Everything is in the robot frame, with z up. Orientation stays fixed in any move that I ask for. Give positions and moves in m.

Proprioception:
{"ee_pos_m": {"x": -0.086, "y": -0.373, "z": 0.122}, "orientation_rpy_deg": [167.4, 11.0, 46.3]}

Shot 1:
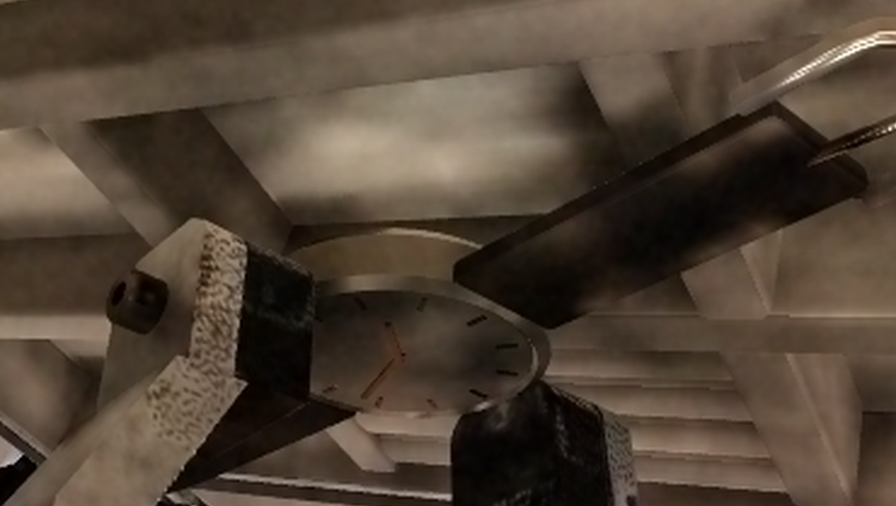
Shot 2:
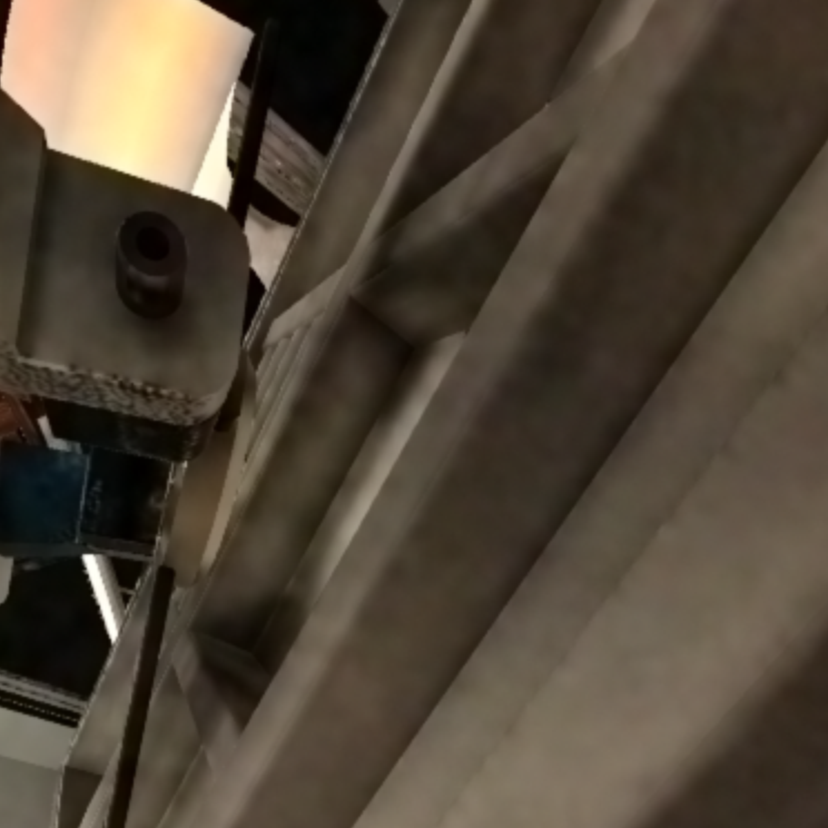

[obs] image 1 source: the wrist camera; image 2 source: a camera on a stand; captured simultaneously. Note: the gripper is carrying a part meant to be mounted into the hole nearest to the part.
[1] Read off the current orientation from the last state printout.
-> [167.4, 11.0, 46.3]

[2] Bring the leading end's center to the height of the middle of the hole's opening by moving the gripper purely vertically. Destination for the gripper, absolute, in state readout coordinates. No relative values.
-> {"x": -0.086, "y": -0.373, "z": 0.111}

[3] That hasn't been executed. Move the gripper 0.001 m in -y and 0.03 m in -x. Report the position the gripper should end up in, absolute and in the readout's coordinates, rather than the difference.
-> {"x": -0.116, "y": -0.374, "z": 0.122}
